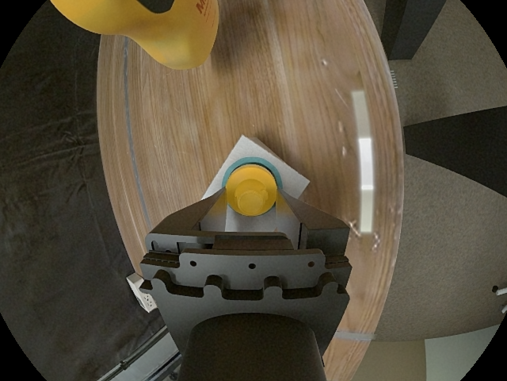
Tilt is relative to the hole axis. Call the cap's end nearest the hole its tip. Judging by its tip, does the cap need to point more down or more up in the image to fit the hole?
down
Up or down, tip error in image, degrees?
Up 8°
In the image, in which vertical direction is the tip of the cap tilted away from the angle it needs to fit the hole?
Up
